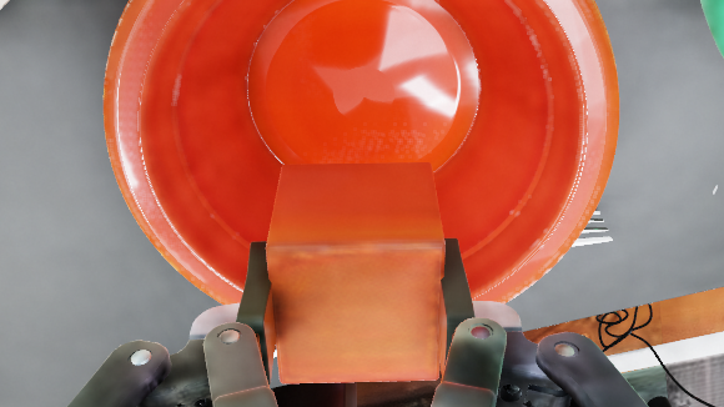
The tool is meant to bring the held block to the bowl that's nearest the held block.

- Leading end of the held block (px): x=358, y=227
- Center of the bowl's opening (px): x=364, y=152
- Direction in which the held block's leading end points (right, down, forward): [-0.03, -0.53, 0.85]
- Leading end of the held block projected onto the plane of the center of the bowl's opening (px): x=358, y=185
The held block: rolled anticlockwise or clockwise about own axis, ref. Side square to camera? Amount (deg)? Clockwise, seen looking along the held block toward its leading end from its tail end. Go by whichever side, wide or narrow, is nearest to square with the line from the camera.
2° anticlockwise
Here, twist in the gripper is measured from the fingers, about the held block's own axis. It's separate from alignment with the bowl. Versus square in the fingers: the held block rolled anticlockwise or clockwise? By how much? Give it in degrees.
1° anticlockwise
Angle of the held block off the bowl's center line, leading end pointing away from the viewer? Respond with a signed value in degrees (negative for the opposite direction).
1
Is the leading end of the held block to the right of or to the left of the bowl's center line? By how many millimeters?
2 mm left
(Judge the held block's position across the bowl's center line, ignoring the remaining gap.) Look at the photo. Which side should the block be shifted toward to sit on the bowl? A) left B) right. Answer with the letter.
B
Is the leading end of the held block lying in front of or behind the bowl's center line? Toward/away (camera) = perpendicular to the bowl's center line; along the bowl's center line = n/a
Behind
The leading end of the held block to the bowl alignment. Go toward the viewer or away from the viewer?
Toward
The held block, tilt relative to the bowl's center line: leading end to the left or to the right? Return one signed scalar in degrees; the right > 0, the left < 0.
0
